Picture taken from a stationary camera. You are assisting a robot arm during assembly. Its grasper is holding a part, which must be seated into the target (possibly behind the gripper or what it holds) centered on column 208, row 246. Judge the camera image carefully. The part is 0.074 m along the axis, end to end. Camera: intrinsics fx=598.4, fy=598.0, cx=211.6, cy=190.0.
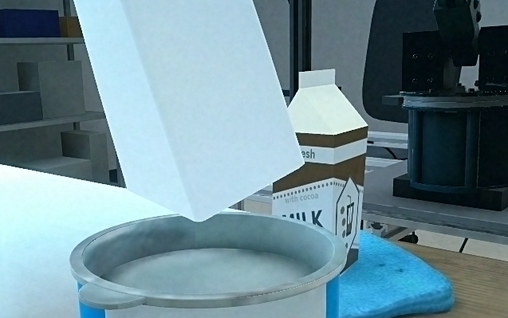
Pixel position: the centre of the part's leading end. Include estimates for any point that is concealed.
(211, 178)
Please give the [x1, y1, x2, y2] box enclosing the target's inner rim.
[82, 214, 333, 294]
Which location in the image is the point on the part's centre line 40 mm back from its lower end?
(164, 24)
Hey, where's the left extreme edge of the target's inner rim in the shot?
(83, 250)
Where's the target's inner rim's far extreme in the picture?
(207, 214)
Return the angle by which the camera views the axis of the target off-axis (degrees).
71.7 degrees
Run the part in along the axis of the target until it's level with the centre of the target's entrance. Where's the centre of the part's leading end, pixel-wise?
(213, 235)
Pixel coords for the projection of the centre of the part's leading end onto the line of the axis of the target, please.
(205, 186)
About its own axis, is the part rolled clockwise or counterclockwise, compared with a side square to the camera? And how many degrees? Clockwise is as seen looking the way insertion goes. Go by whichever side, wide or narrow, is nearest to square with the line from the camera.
counterclockwise, 27.4 degrees
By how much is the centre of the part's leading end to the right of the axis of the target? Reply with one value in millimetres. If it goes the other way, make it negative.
1.4
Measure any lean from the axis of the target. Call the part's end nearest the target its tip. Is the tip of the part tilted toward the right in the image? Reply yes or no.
yes
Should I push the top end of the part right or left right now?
Right
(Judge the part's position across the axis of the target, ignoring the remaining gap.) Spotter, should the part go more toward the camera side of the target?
Yes
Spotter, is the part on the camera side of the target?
No
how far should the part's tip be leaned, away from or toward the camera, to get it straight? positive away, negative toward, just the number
-12.9°
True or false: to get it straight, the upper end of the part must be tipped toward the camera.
False
